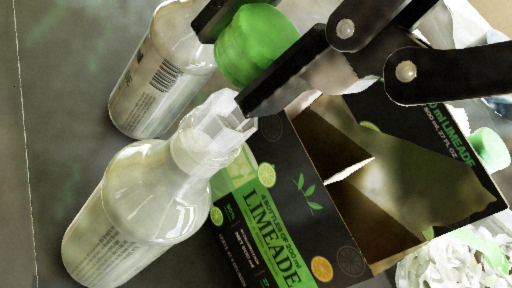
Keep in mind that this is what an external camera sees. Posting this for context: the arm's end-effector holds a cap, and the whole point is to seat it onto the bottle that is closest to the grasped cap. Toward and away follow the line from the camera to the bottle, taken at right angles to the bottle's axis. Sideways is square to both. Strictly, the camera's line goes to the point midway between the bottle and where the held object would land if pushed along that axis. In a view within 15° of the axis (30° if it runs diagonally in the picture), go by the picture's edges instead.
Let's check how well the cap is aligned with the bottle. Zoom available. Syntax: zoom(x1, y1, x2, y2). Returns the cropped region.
zoom(160, 0, 350, 190)
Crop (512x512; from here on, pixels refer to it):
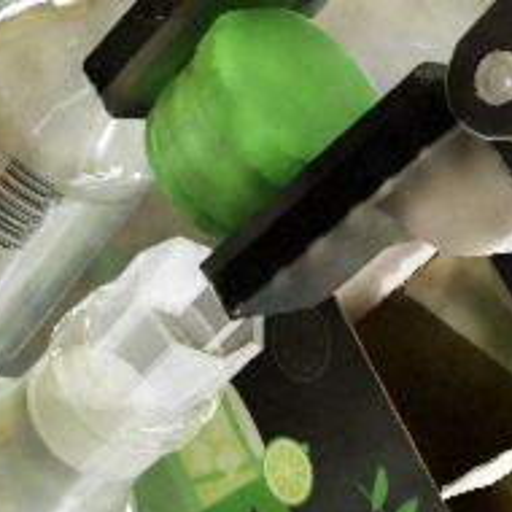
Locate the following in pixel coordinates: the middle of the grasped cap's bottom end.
[229, 172]
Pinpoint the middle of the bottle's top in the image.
[202, 301]
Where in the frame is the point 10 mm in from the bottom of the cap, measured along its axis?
[272, 123]
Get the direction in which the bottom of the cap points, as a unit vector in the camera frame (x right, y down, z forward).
[-0.53, 0.48, 0.70]
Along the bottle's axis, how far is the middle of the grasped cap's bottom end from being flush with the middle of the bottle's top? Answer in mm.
12.7 mm
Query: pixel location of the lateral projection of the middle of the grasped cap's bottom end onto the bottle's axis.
[253, 247]
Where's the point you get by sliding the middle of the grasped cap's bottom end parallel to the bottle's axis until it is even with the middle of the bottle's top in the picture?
[180, 229]
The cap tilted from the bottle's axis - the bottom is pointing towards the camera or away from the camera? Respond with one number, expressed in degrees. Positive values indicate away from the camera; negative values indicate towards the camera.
0
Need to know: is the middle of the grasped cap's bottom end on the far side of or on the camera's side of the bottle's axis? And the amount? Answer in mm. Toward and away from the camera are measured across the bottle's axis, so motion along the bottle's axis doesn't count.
7.6 mm to the far side
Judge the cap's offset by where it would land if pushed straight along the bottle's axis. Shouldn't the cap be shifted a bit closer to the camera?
Yes
